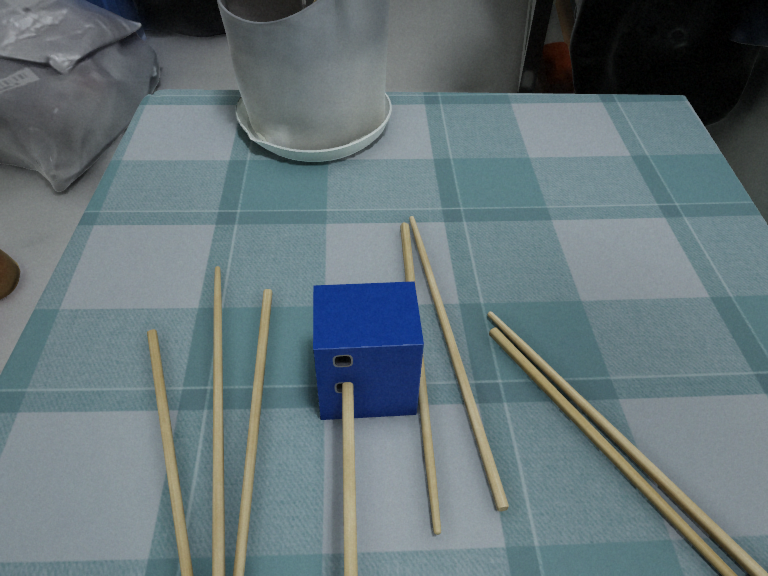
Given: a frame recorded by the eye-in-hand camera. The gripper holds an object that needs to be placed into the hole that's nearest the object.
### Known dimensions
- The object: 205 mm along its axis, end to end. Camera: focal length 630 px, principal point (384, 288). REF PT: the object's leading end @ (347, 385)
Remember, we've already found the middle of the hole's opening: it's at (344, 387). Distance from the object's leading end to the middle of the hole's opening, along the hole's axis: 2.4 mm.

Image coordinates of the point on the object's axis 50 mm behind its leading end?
(349, 479)

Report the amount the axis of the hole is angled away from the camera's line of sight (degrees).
55.3°

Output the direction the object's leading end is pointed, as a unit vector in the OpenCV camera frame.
[-0.06, -0.64, 0.77]

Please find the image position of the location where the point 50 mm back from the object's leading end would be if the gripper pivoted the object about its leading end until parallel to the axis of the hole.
(351, 486)

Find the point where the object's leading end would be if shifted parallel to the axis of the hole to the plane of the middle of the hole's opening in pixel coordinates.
(347, 381)

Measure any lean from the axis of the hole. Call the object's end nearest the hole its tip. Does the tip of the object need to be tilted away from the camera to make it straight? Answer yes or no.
no

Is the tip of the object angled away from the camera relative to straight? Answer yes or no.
yes

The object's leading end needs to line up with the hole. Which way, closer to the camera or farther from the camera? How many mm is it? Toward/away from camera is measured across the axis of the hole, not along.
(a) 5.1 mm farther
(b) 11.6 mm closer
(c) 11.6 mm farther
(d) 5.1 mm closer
a

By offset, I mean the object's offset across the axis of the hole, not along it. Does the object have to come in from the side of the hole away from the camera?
No

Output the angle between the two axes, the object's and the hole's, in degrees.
6.8°
